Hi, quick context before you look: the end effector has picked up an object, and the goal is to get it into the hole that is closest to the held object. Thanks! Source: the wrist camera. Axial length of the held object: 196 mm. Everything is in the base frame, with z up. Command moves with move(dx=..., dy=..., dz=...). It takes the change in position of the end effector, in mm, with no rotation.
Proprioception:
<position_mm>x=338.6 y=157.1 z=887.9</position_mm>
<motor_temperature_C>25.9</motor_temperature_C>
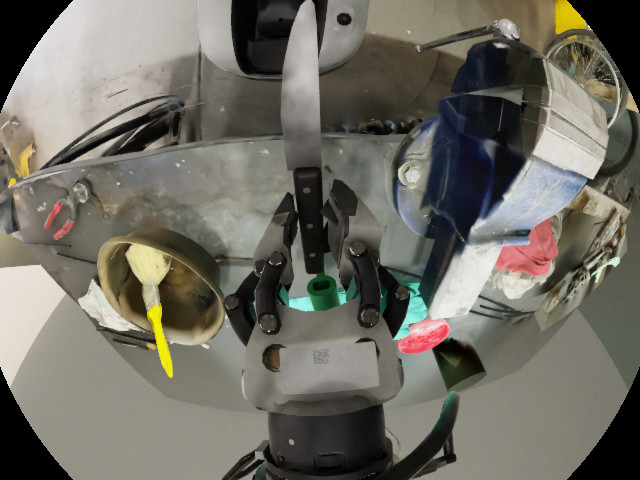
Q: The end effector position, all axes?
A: x=338.6 y=157.1 z=887.9
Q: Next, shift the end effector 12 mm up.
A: move(dx=0.0, dy=0.0, dz=12.0)
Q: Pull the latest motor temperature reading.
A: 25.9 C
